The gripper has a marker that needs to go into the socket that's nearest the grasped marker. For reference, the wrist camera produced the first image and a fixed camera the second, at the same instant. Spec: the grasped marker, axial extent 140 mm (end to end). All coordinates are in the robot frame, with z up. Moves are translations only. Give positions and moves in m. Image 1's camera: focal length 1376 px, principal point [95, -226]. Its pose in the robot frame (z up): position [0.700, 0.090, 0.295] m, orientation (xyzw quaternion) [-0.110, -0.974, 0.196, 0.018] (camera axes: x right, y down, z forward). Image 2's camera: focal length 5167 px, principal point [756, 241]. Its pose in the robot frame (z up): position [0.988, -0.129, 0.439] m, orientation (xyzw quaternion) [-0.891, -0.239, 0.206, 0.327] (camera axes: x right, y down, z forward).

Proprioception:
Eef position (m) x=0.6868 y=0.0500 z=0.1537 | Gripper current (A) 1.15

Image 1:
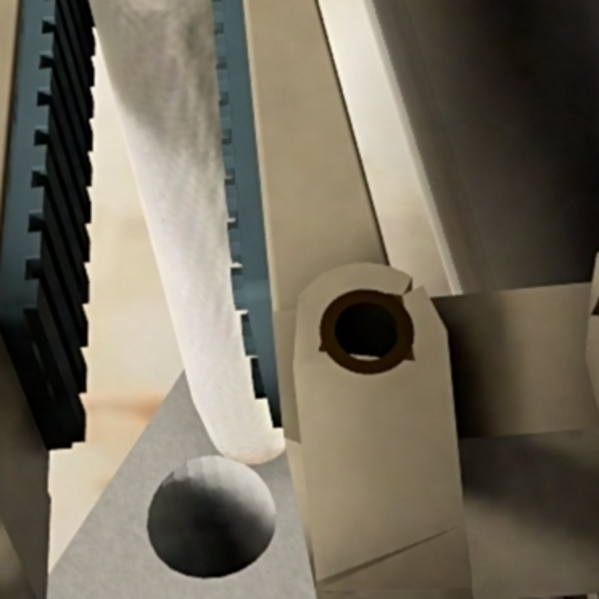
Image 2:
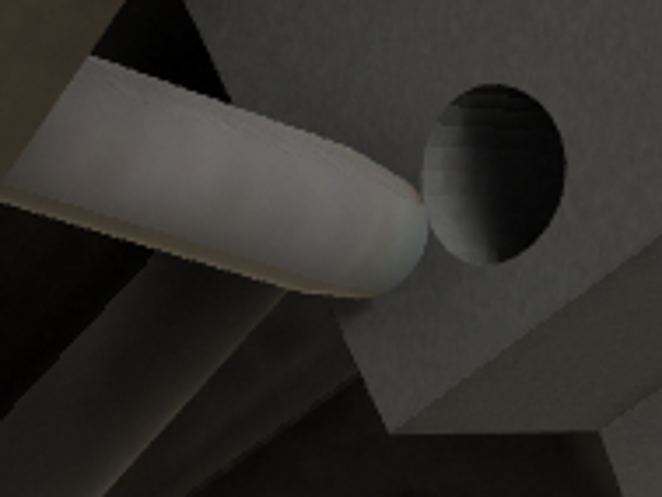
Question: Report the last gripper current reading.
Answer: 1.15 A
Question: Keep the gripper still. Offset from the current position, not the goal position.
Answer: x=0.0000 y=0.0000 z=0.0000
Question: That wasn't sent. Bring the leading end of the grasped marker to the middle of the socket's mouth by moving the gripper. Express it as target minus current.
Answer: x=0.0090 y=0.0094 z=0.0038
